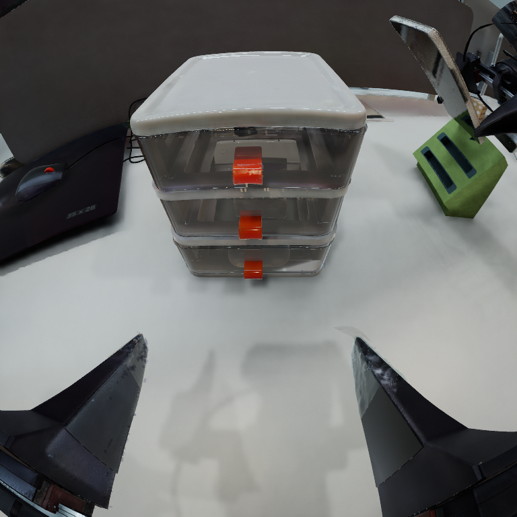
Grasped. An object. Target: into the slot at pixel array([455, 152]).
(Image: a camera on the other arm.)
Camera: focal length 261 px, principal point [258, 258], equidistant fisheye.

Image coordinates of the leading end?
[466, 127]

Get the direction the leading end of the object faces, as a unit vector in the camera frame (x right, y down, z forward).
[0.79, 0.27, 0.55]

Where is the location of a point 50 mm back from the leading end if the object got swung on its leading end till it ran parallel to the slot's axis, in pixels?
[449, 101]

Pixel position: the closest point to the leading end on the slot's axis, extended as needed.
[449, 143]

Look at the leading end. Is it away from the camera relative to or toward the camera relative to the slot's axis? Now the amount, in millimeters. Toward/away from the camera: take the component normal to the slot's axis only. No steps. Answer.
away, 7 mm

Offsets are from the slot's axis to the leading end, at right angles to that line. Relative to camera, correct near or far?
Near

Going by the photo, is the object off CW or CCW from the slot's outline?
It's off 2° CCW.

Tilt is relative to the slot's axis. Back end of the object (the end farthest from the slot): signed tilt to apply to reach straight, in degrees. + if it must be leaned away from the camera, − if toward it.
6°

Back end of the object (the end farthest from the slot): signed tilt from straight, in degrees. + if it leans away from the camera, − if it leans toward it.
-6°

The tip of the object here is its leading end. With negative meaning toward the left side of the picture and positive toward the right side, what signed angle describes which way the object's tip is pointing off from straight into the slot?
-8°
